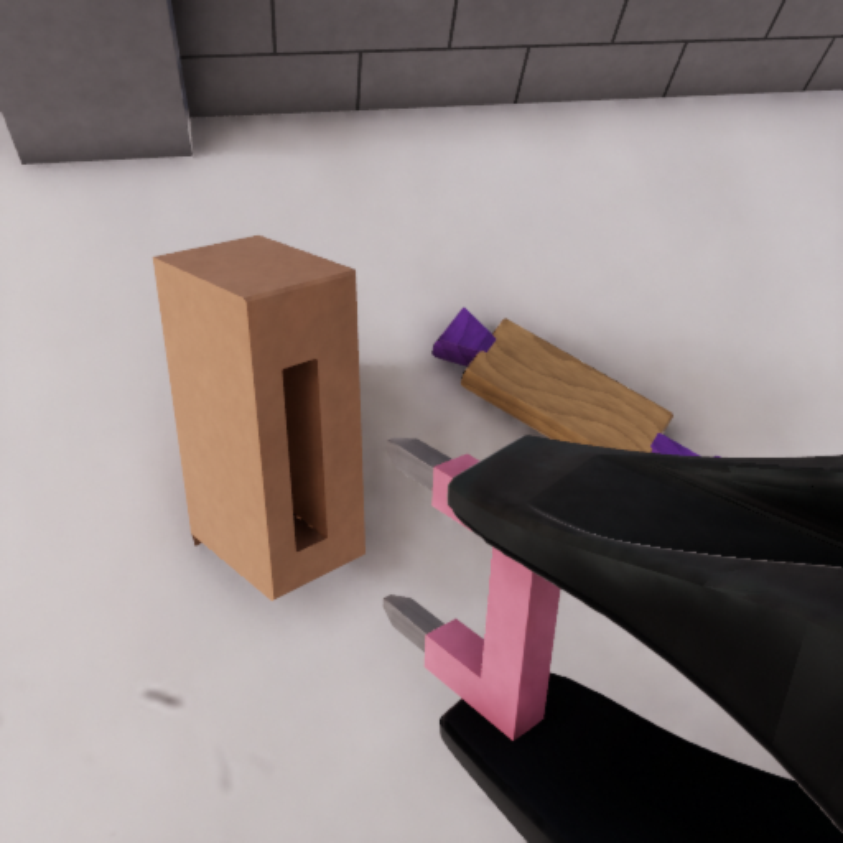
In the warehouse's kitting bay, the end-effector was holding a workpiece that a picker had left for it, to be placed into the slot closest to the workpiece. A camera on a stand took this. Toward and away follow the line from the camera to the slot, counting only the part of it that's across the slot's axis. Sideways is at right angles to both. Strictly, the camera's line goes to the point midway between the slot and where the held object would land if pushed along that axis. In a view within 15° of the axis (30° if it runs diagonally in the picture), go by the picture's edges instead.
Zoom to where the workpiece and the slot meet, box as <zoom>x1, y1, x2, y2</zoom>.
<zoom>130, 280, 570, 720</zoom>
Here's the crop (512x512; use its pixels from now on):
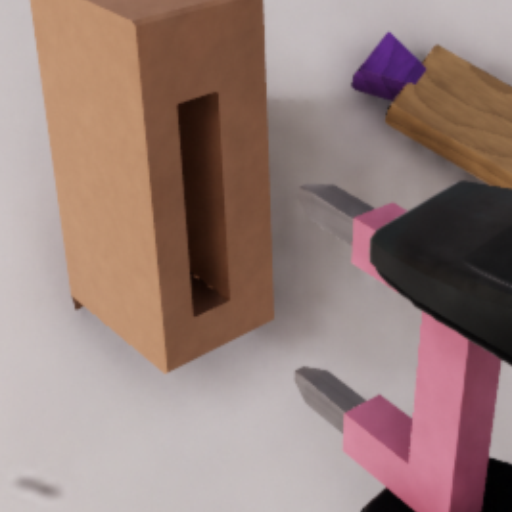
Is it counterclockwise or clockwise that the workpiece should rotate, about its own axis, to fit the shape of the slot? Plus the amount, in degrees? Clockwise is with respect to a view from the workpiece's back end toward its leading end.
2 degrees counterclockwise
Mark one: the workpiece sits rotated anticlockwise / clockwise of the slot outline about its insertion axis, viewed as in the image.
clockwise
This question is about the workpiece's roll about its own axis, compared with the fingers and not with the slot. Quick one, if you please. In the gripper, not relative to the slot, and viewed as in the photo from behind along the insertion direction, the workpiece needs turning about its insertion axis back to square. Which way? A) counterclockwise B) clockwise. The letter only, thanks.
A
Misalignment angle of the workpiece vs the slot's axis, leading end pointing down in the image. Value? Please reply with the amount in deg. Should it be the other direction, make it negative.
-2
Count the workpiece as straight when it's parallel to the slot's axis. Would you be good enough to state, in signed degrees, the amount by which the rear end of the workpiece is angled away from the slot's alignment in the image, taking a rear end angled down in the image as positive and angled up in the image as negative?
+2°
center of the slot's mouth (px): (205, 208)
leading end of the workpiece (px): (300, 286)
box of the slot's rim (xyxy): [177, 91, 230, 317]
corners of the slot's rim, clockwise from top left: (177, 104), (218, 91), (230, 300), (193, 317)
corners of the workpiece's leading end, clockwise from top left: (295, 185), (310, 179), (305, 376), (291, 383)
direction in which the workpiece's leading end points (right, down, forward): [-0.65, -0.36, 0.67]
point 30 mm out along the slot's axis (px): (310, 274)
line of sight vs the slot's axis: 43 degrees
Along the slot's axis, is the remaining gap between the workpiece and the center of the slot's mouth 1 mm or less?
no
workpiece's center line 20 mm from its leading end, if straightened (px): (384, 339)
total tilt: 2 degrees
